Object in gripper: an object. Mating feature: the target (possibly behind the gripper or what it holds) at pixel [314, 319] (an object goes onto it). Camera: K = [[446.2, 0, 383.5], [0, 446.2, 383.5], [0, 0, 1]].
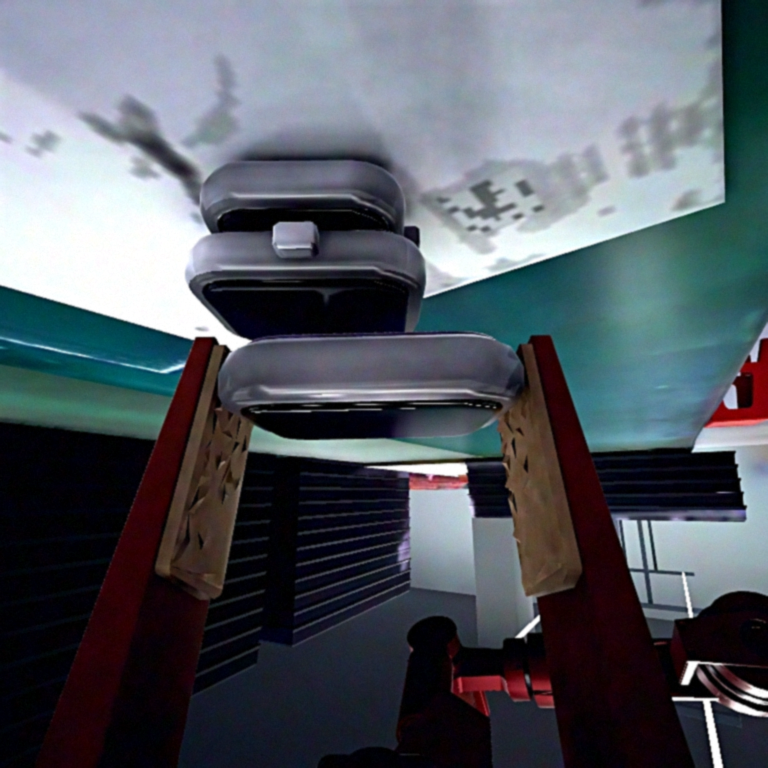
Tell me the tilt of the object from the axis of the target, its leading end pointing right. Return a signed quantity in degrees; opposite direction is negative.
0

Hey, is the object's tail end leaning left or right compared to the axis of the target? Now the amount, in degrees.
0 deg

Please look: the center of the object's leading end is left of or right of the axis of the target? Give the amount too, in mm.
right, 12.8 mm

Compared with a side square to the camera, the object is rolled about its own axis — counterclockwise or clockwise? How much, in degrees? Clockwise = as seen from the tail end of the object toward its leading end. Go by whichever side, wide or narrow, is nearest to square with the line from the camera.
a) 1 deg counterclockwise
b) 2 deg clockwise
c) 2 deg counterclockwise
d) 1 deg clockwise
c

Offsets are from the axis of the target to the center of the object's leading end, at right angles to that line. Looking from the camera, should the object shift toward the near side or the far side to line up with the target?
Far side

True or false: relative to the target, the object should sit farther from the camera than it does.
True

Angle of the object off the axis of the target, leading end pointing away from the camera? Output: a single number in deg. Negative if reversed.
1

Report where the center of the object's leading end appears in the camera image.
[373, 356]

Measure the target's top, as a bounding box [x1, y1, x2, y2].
[187, 281, 413, 345]

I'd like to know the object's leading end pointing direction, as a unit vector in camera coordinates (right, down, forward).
[-0.02, -0.97, 0.25]

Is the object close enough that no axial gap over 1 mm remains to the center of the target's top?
no

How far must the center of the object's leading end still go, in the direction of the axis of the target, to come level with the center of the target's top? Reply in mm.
13.7 mm

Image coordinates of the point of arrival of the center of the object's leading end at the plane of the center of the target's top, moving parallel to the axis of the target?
[373, 293]

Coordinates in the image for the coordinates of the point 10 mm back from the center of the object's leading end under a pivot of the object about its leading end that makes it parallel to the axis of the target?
[373, 406]
